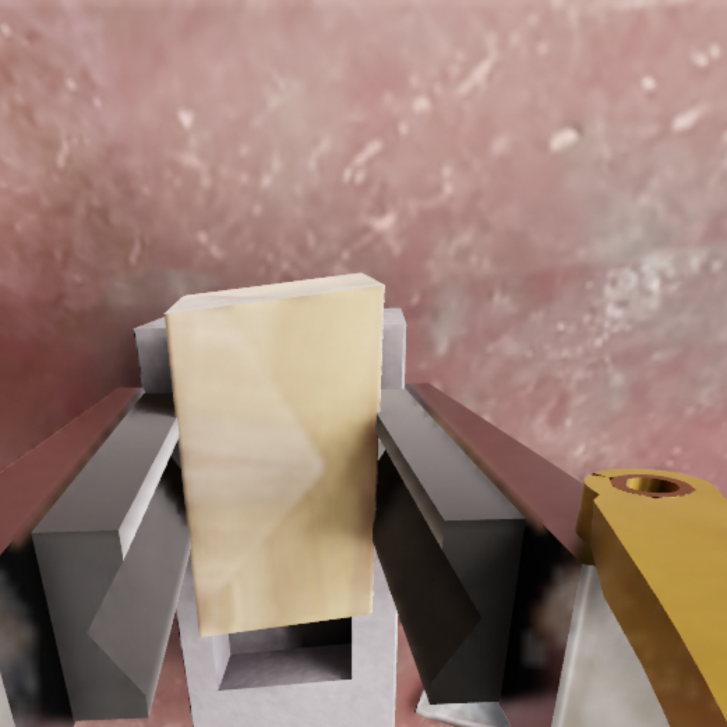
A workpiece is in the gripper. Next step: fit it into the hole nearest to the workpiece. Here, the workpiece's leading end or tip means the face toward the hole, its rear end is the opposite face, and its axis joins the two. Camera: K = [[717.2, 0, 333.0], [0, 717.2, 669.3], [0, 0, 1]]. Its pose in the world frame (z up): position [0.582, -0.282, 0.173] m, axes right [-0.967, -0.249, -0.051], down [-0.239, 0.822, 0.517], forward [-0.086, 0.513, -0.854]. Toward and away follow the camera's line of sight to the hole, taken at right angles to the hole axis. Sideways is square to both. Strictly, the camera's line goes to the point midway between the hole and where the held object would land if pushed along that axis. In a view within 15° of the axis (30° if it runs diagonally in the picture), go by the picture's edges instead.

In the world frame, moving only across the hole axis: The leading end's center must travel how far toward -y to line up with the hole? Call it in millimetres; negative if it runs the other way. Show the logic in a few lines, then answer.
Move to the right ≈ 9.6 mm, along [-0.99, 0.11, 0.00]
Move away from the viewer ≈ 29.8 mm, along [0.11, 0.99, 0.00]
y: 9.6 × 0.11 + 29.8 × 0.99 = 30.6 mm
Final answer: -30.6
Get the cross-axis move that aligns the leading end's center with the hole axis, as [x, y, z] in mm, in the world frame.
[-6.2, 30.7, 0.0]
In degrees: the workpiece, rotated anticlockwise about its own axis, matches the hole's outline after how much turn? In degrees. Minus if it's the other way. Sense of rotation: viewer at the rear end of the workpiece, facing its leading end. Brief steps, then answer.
Across its leading end, its midline runs from (196, 437) to (357, 434)
Matched to the hole, that would run from (197, 439) to (357, 432)
So it's rolled about 1° clockwise
Final answer: 1
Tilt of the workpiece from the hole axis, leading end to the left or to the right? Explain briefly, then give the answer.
Leading end at (277, 435)
20 mm back along its center line: (279, 466)
If it were straight, that would be at (263, 465)
The difference has a component of 16.0 px to the right
At about 6.22 px/mm, that's 16.0 / 6.22 = 2.6 mm
Its rear end leans asin(2.6 / 20) = 7° that way, so its leading end points to the left
Final answer: Left
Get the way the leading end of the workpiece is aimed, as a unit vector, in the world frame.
[0.13, 0.02, -0.99]
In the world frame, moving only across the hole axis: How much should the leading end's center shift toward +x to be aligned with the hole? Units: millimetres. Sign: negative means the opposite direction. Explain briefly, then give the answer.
Move to the right ≈ 9.6 mm, along [-0.99, 0.11, 0.00]
Move away from the viewer ≈ 29.8 mm, along [0.11, 0.99, 0.00]
x: 9.6 × -0.99 + 29.8 × 0.11 = -6.2 mm
Final answer: -6.2
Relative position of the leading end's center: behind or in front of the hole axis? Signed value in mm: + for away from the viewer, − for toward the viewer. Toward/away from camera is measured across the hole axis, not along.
-29.8
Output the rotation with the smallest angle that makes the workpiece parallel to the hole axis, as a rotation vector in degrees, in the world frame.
[-1, 8, 0]
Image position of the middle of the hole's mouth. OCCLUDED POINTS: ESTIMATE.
(277, 583)
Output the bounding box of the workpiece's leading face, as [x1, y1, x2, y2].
[185, 272, 361, 570]
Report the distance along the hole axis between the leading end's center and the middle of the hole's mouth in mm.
2.7 mm
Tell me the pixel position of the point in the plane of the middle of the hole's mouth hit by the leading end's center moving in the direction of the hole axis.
(279, 432)
